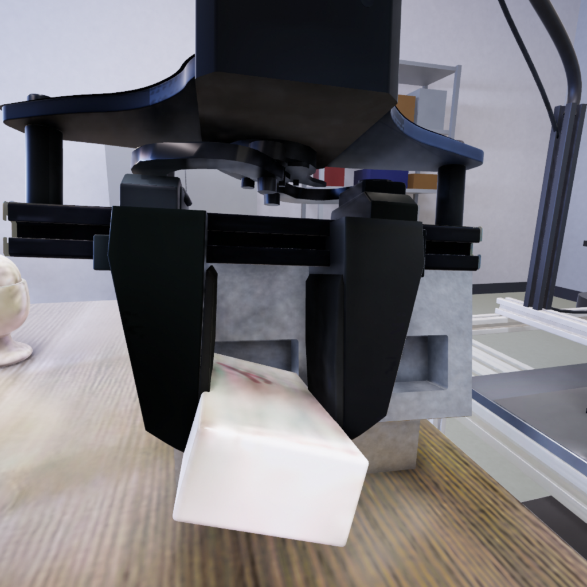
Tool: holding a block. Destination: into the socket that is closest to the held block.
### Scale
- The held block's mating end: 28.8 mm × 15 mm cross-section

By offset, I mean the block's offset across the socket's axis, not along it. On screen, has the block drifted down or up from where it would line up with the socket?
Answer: Down
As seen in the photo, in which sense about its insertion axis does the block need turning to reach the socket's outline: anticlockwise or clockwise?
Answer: anticlockwise
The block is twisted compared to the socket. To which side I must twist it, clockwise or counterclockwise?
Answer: Counterclockwise
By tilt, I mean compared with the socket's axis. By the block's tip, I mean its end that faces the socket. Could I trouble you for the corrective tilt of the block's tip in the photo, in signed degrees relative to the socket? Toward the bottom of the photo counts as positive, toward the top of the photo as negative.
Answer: +2°
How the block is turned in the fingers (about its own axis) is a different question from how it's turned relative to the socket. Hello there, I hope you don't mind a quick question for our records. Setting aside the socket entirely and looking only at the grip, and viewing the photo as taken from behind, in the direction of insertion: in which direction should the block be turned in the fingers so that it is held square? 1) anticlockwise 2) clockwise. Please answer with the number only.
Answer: 1
